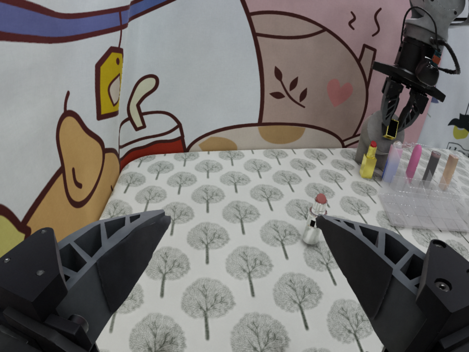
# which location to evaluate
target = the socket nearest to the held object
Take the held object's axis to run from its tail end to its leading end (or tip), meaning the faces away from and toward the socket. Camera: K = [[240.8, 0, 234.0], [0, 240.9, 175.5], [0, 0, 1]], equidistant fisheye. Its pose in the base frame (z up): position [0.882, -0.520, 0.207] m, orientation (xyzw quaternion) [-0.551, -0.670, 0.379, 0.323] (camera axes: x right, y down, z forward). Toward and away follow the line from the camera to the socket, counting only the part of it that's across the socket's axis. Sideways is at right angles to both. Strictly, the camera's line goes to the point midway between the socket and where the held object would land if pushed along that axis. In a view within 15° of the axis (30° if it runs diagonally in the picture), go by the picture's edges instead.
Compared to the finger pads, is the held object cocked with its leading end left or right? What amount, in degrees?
Right, 2°
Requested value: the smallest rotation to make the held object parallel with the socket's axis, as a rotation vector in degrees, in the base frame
[-3, -2, 5]
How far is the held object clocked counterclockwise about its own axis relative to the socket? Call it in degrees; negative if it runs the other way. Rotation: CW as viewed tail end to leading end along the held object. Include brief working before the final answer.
Across its leading end, its midline runs from [387, 138] to [390, 121]
Matched to the socket, that would run from [388, 138] to [388, 121]
So it's rolled about 12° clockwise
So: -12
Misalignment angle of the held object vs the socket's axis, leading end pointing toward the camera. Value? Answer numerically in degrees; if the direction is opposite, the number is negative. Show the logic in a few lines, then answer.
If it were straight, the held object would be seen about 29° from end-on
It's seen about 23° from end-on
Its tail end leans 29 - 23 = 6° toward the camera, so its leading end points away from the camera
So: -6
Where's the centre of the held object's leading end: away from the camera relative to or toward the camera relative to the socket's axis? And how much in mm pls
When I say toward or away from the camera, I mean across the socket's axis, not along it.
Unclear from this view: probably between 8.0 mm toward and 3.0 mm away. I'd look again from closer, or from another side.
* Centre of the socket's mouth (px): [386, 131]
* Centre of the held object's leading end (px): [388, 129]
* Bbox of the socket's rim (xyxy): [381, 121, 391, 140]
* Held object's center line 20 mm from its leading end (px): [392, 128]
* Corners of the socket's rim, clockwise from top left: [381, 121], [391, 123], [391, 140], [381, 139]
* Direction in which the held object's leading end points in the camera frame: [0.27, -0.02, 0.96]
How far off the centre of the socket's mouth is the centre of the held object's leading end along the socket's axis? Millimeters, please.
Hard to tell at this size: about 0 to 29 mm. A closer look would settle it.
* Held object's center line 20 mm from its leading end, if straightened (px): [393, 127]
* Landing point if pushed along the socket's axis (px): [386, 130]
